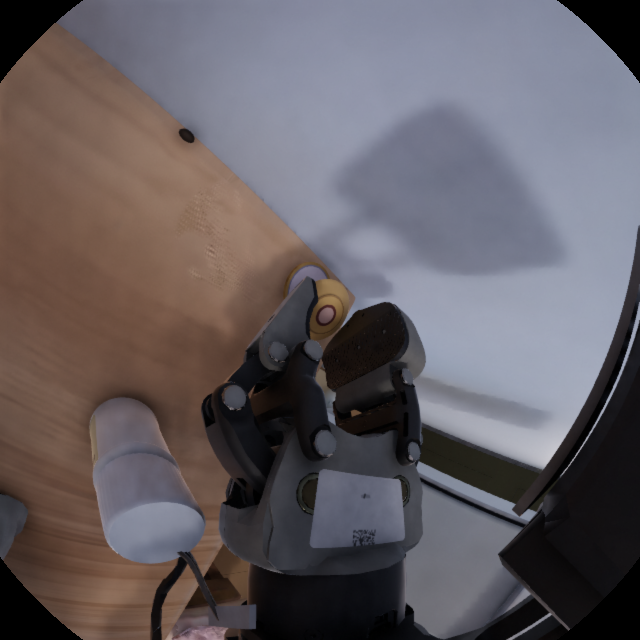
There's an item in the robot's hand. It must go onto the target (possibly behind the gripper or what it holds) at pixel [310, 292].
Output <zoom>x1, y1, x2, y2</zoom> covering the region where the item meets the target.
<zoom>200, 220, 380, 400</zoom>
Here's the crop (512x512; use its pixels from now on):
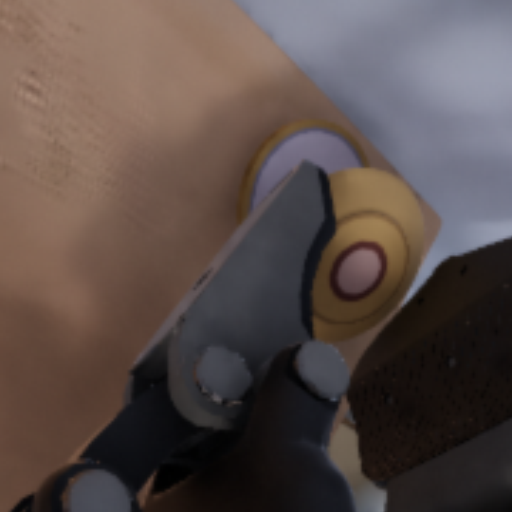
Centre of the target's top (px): (312, 205)
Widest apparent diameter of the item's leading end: 193 px
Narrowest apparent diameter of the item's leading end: 148 px
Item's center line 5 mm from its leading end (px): (357, 270)
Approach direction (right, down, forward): [-0.68, -0.20, 0.70]
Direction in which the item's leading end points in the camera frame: [-0.49, -0.44, 0.75]
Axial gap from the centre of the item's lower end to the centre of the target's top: 19.9 mm
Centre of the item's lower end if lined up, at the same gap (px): (377, 218)
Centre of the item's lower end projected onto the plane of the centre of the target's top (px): (280, 243)
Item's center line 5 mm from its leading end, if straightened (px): (362, 264)
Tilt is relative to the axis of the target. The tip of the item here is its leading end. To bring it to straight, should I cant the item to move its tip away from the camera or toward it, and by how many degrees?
Tip toward the camera, 8°
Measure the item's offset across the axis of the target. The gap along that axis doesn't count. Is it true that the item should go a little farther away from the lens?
Yes
